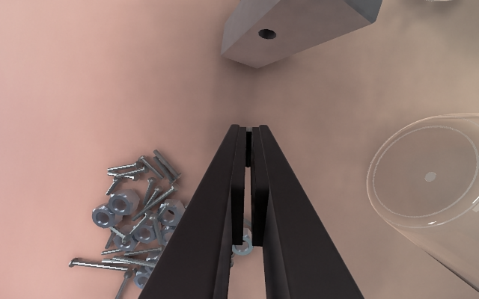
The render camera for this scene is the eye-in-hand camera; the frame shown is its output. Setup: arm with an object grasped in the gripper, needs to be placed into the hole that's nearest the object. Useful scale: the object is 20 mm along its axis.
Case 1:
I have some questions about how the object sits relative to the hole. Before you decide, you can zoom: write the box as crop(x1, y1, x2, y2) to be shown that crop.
crop(110, 0, 360, 250)
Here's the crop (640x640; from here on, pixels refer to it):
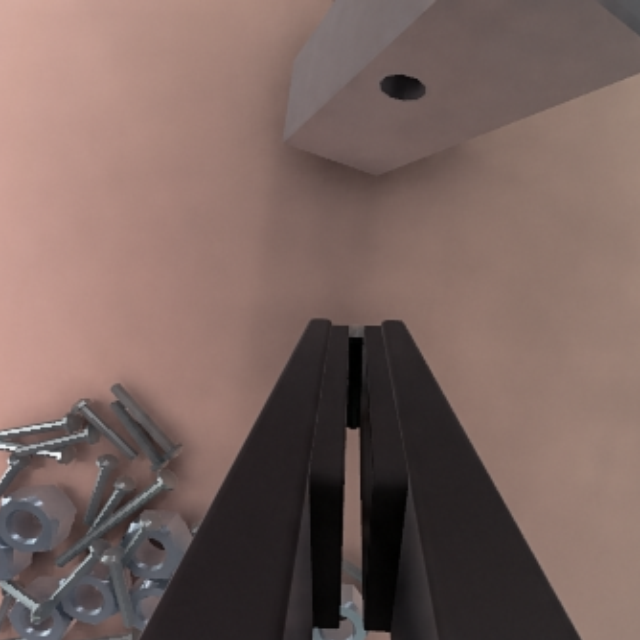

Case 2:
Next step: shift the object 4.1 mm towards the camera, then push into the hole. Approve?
No. Swing the object's rear end 9° left and 11° towards the camera, pivoting on its leading end. Then make that move, and push it straight in.

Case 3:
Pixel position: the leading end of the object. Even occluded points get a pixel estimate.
(356,325)

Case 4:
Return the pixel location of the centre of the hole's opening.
(402,88)

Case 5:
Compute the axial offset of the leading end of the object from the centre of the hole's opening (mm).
35.0

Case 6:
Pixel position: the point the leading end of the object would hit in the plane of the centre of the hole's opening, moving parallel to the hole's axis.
(400,102)
